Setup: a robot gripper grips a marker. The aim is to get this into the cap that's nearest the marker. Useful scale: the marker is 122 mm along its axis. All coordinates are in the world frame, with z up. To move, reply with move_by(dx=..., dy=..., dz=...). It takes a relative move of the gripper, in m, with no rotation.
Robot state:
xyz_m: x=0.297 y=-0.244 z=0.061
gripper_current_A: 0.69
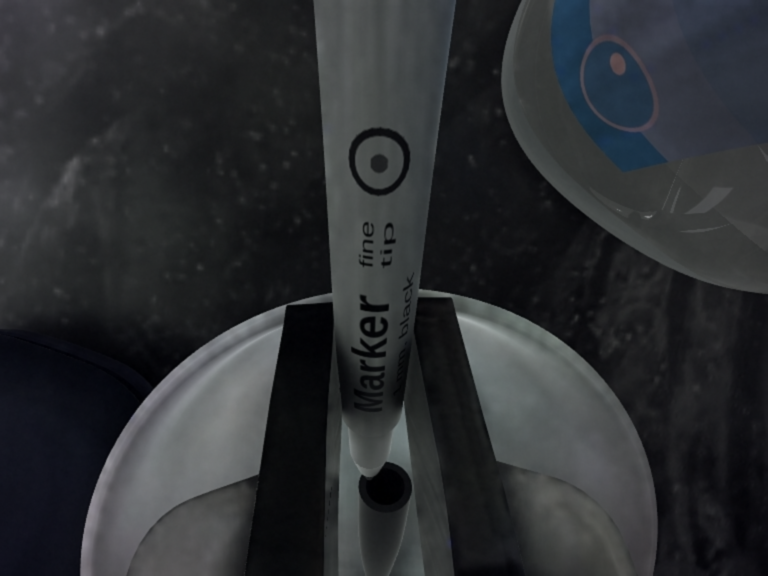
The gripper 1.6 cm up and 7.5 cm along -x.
move_by(dx=-0.075, dy=0.000, dz=0.016)
